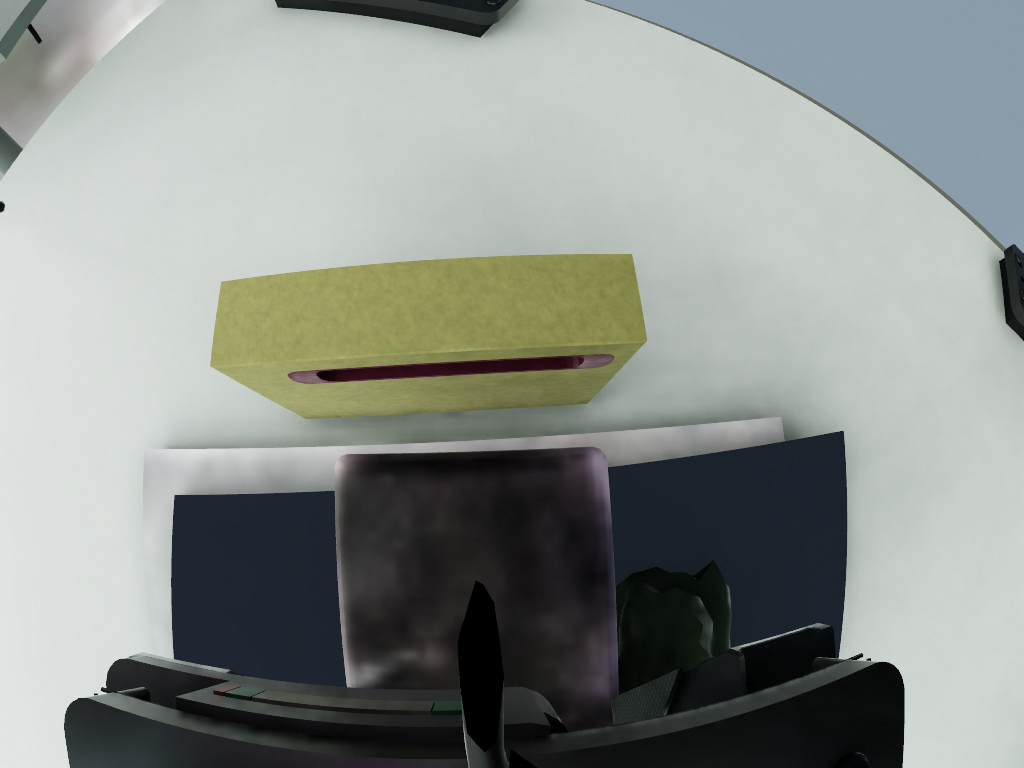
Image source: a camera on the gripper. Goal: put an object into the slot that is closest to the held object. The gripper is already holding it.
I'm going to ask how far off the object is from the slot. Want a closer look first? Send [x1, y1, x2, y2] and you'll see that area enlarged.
[280, 210, 780, 710]
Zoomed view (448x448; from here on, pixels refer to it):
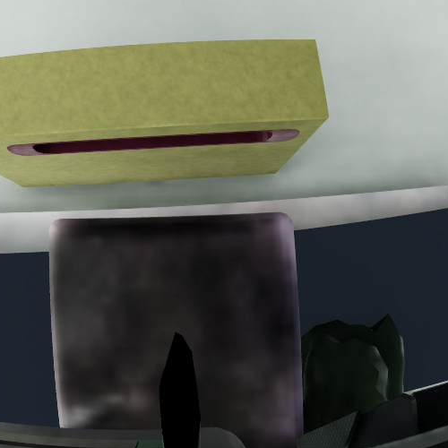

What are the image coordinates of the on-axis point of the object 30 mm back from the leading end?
(174, 314)

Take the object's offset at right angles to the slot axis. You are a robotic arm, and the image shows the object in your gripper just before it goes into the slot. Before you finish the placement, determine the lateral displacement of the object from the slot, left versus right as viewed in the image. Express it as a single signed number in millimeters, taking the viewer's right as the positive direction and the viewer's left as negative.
+5 mm

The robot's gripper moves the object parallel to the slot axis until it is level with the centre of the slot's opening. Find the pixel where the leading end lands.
(166, 141)

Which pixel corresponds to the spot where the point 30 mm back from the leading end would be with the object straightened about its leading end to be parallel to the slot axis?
(176, 314)

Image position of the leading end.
(170, 216)

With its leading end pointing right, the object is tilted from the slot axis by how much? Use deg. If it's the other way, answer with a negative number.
1

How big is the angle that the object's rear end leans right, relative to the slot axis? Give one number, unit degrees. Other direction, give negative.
-1

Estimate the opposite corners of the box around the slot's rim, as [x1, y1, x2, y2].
[28, 130, 275, 154]

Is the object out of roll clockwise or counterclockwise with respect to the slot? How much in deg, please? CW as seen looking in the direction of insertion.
clockwise, 2°

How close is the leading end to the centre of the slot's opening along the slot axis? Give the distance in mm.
24 mm

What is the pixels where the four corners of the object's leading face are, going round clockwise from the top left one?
(49, 217), (290, 209), (284, 212), (56, 220)

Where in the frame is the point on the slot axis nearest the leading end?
(154, 217)

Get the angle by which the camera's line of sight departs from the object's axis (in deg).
83°

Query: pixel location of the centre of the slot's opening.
(151, 142)
